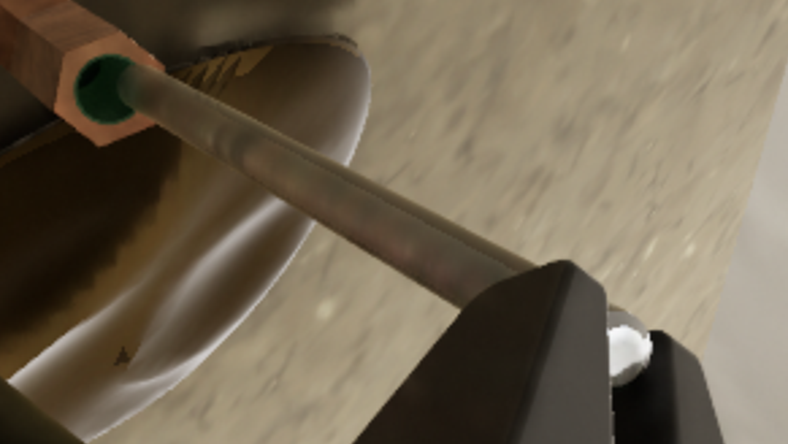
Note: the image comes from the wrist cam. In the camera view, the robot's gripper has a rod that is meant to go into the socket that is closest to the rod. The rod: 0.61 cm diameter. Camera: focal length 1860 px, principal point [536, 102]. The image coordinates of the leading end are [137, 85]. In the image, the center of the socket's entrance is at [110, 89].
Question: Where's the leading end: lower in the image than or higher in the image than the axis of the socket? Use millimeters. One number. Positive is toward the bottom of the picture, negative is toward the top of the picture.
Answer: -0.3

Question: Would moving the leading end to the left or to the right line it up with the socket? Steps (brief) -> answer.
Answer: Leading end at [137, 85], socket at [110, 89]
Gap along the axis ≈ 0.2 mm
Pushed straight in, it lands at [137, 84]
Its miss has a component of 27.5 px to the right
Scale that way ≈ 7.35 px/mm
Offset = 27.5 / 7.35 = 3.7 mm
Final answer: Left

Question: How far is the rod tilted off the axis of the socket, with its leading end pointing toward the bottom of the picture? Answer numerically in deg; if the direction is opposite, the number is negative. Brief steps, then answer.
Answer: Leading end at [137, 85]
50 mm back along its center line: [248, 147]
If it were straight, that would be at [243, 158]
The difference has a component of 10.4 px toward the top of the picture
At about 8.68 px/mm, that's 10.4 / 8.68 = 1.2 mm
Its tail end leans asin(1.2 / 50) = 1° that way, so its leading end points toward the bottom of the picture
Final answer: 1

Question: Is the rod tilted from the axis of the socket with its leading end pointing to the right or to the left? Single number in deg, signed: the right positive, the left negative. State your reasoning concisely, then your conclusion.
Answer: Leading end at [137, 85]
50 mm back along its center line: [248, 147]
If it were straight, that would be at [243, 158]
The difference has a component of 5.3 px to the right
At about 8.66 px/mm, that's 5.3 / 8.66 = 0.6 mm
Its tail end leans asin(0.6 / 50) = 1° that way, so its leading end points to the left
Final answer: -1

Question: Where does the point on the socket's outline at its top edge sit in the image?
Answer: [108, 56]

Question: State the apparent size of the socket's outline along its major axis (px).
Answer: 67 px

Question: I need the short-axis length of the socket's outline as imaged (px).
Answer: 64 px

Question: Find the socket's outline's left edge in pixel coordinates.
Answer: [76, 92]

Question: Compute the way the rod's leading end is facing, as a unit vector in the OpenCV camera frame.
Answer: [-0.44, -0.15, 0.89]
